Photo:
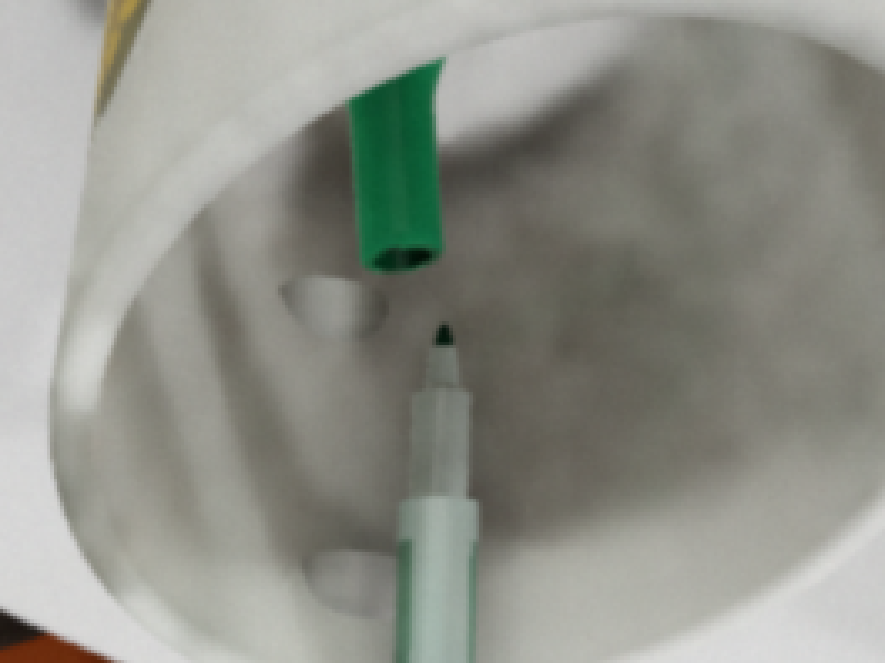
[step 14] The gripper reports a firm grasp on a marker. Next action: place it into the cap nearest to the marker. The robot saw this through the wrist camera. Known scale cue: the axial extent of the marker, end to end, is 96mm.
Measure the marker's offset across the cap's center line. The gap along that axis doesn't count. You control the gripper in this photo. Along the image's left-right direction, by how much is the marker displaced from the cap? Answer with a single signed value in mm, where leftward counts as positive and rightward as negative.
-4.4 mm
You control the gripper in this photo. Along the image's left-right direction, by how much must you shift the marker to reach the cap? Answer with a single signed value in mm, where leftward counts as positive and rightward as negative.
+4.4 mm
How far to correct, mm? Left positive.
4.4 mm
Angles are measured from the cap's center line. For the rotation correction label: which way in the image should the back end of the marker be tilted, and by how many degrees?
Right, 6.2°
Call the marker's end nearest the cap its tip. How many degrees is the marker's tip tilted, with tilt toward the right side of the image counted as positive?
6.2°
